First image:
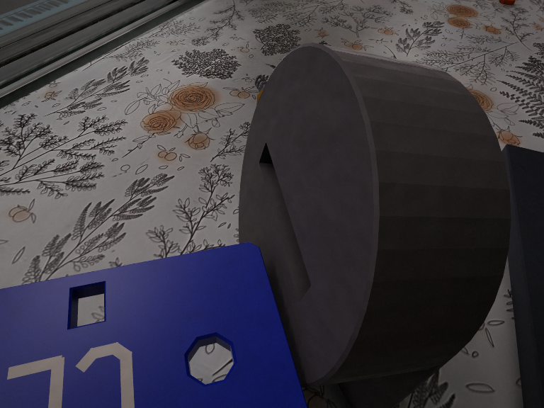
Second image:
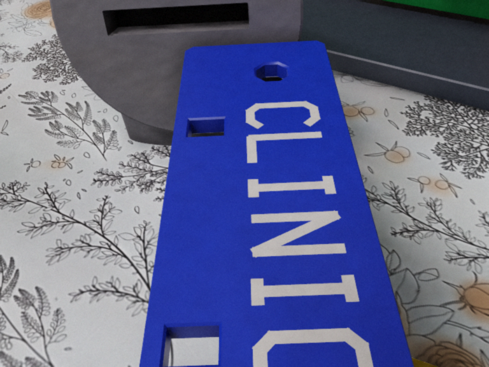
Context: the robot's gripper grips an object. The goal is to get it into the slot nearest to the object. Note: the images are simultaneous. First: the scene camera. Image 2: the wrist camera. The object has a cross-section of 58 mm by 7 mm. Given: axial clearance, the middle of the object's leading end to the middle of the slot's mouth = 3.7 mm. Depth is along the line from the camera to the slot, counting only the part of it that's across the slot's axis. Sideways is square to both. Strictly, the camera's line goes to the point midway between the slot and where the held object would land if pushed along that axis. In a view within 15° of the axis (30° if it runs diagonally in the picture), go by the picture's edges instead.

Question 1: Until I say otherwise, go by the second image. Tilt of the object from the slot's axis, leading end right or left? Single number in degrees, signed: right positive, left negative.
-8.9

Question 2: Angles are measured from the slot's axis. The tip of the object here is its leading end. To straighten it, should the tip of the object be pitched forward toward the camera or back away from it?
The tip should be pitched back away from the camera.

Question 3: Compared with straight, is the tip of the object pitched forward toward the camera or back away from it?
The tip is pitched forward toward the camera.

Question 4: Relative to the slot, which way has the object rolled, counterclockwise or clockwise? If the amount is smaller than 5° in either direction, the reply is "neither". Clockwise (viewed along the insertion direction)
neither

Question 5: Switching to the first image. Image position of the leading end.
(280, 324)

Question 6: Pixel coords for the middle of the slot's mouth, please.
(280, 212)

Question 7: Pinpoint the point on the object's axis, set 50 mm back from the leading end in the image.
(105, 366)

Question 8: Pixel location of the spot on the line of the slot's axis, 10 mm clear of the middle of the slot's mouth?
(251, 212)

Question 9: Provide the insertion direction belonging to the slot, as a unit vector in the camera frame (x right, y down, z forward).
[0.94, 0.03, 0.35]

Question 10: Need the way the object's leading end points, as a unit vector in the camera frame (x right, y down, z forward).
[0.96, -0.16, 0.22]

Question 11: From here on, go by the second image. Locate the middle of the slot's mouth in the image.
(175, 19)

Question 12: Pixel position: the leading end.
(254, 50)

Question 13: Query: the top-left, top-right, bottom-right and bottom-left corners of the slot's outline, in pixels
(102, 10), (247, 2), (249, 28), (107, 35)

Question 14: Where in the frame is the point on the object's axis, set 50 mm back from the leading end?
(259, 124)

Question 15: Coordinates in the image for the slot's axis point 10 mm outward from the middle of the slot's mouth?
(171, 25)

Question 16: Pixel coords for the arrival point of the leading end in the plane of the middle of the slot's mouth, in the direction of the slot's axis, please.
(255, 48)

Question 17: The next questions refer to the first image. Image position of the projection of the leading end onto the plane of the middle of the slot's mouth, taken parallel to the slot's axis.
(291, 323)

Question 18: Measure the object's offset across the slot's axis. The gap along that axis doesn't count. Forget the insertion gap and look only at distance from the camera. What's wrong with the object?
Too close to the camera.

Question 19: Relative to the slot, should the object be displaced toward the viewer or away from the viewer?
Away from the viewer

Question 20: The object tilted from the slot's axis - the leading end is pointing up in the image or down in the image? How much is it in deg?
up, 9.7°

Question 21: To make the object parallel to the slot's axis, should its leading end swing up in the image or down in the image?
down
